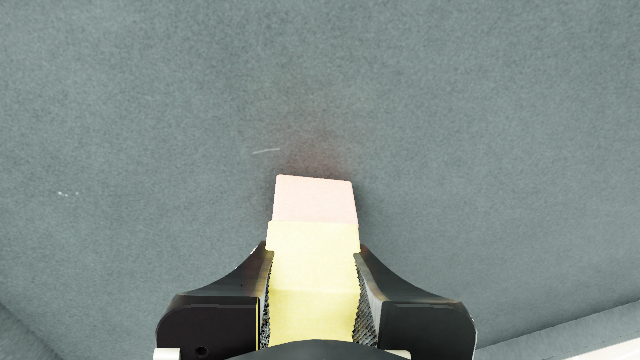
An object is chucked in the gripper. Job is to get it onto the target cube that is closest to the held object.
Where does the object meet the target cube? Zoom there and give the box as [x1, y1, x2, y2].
[240, 130, 470, 360]
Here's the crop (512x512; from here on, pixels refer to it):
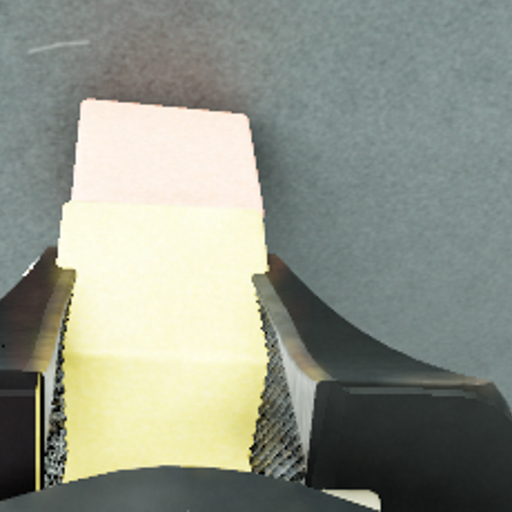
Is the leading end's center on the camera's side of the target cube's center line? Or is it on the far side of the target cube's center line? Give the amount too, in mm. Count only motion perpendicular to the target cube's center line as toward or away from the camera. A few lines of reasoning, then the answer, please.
Leading end at [157, 272], target cube at [158, 279]
Gap along the axis ≈ 2.7 mm
Pushed straight on, it lands at [157, 262]
Its miss has a component of 16.7 px towards the camera
Scale that way ≈ 4.2 px/mm
Offset = 16.7 / 4.2 = 4.0 mm
Answer: camera's side, 4.0 mm
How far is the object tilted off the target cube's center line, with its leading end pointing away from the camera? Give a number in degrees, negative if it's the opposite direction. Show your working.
Leading end at [157, 272]
30 mm back along its center line: [156, 406]
If it were straight, that would be at [158, 393]
The difference has a component of 13.3 px away from the camera
At about 4.51 px/mm, that's 13.3 / 4.51 = 2.9 mm
Its tail end leans asin(2.9 / 30) = 6° that way, so its leading end points towards the camera
Answer: -6
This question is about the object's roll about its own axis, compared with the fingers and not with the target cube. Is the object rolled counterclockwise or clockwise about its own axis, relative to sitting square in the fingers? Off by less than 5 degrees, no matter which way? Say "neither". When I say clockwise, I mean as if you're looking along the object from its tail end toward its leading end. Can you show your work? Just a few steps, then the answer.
Across its leading end, its midline runs from [63, 268] to [251, 276]
Square in the fingers, that would run from [63, 269] to [251, 275]
So it's rolled about 1° clockwise
Answer: neither
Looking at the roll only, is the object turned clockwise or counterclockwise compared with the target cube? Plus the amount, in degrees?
counterclockwise, 4 degrees
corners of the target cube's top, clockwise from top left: [73, 195], [265, 214], [234, 355], [58, 340]
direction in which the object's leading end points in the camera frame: [-0.01, -0.60, 0.80]
